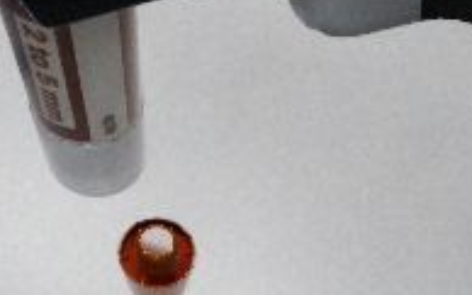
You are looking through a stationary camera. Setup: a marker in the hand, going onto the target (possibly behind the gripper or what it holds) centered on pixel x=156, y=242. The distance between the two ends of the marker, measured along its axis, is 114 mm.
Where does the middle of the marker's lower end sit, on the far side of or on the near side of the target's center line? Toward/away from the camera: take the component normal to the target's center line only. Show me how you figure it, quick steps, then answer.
Lower end at (97, 154), target at (156, 242)
Gap along the axis ≈ 32.9 mm
Pushed straight on, it lands at (112, 235)
Its miss has a component of 10.6 px to the far side
Scale that way ≈ 3.87 px/mm
Offset = 10.6 / 3.87 = 2.7 mm
=> Far side

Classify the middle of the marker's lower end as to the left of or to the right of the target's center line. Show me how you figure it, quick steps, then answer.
Lower end at (97, 154), target at (156, 242)
Gap along the axis ≈ 32.9 mm
Pushed straight on, it lands at (112, 235)
Its miss has a component of 43.8 px left
Scale that way ≈ 4.34 px/mm
Offset = 43.8 / 4.34 = 10.1 mm
=> Left

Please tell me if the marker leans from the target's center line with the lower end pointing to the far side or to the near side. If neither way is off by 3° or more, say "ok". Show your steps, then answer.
If it were straight, the marker would be seen about 34° from end-on
It's seen about 32° from end-on
Its tail end leans 34 - 32 = 2° to the near side, so its lower end points to the far side
=> ok
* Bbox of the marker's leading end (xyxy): [46, 112, 146, 198]
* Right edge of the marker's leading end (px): (146, 151)
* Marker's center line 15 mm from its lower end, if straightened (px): (87, 100)
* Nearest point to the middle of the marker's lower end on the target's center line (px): (154, 163)
